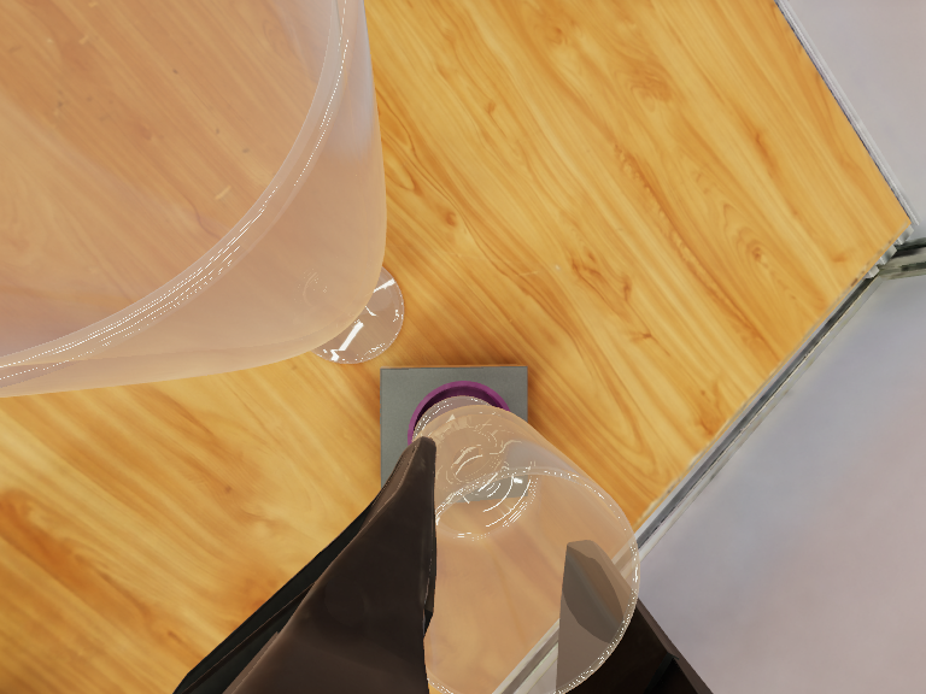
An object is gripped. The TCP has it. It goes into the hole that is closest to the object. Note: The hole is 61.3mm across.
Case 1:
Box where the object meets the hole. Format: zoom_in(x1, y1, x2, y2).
zoom_in(300, 310, 640, 650)
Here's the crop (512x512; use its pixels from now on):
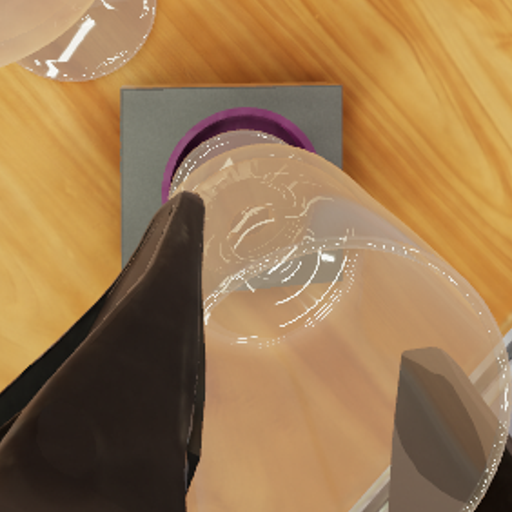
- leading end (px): (241, 200)
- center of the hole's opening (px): (244, 189)
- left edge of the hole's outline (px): (169, 193)
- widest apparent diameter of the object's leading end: 147 px
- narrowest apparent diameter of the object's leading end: 138 px
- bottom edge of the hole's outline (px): (244, 263)
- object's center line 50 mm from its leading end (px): (266, 258)
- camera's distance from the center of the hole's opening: 22.3 cm
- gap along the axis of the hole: 11.6 mm
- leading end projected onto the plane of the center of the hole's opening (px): (236, 193)
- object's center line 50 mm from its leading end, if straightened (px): (273, 247)
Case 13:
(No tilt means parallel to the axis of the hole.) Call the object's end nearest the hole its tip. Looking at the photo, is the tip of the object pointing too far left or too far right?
It's pointing too far right.
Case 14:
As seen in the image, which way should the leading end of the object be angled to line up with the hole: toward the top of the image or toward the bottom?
bottom
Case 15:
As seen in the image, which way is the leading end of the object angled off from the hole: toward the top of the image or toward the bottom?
top
